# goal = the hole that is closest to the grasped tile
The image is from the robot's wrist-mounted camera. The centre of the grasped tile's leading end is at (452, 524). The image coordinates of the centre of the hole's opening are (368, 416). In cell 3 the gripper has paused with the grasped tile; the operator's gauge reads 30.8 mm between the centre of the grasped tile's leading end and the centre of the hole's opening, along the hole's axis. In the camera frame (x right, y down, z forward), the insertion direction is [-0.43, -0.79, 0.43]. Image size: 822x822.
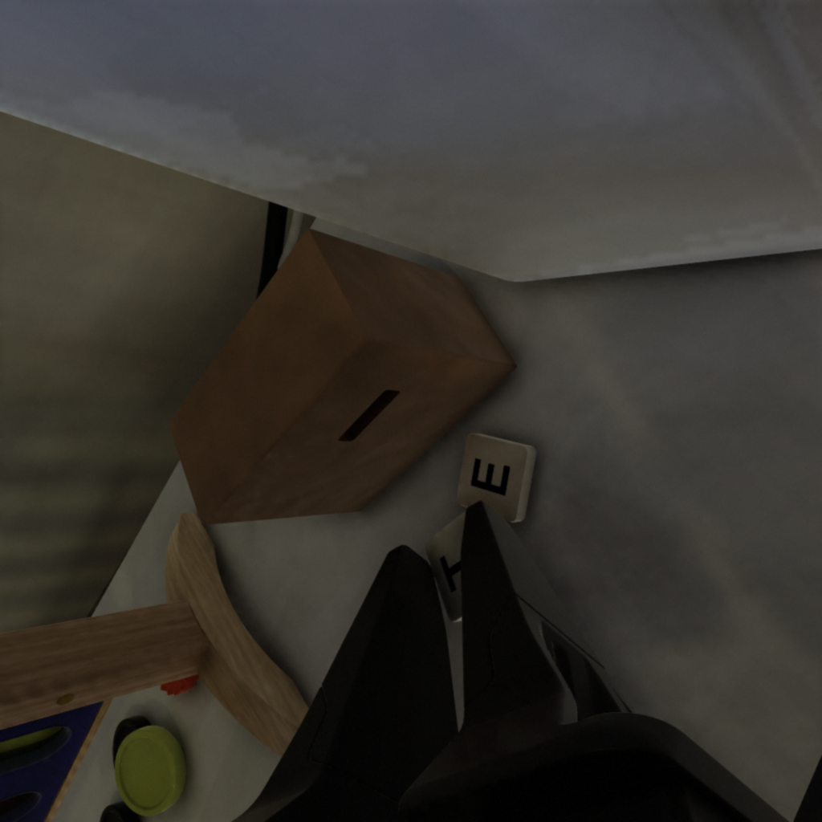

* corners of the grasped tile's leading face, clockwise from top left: (421, 543), (470, 505), (485, 504), (436, 541)
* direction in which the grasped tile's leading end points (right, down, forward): [-0.31, -0.84, 0.45]
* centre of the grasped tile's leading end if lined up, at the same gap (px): (424, 530)
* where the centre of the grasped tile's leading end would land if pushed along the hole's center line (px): (395, 415)

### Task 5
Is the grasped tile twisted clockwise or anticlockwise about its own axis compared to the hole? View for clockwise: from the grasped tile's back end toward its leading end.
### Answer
anticlockwise

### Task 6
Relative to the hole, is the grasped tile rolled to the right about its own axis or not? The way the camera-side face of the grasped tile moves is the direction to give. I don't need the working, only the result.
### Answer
no

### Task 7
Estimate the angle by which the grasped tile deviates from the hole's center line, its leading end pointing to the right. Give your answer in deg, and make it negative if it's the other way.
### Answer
7

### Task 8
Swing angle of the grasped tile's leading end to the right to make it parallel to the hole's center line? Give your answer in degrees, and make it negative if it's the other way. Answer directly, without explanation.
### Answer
-7

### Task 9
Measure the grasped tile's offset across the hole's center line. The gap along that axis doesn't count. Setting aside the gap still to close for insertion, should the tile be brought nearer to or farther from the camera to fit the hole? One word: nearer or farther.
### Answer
nearer

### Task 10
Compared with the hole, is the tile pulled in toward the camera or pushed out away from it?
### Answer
Pushed out

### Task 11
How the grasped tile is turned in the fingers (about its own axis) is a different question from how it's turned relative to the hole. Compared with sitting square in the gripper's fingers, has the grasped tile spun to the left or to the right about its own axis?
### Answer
left
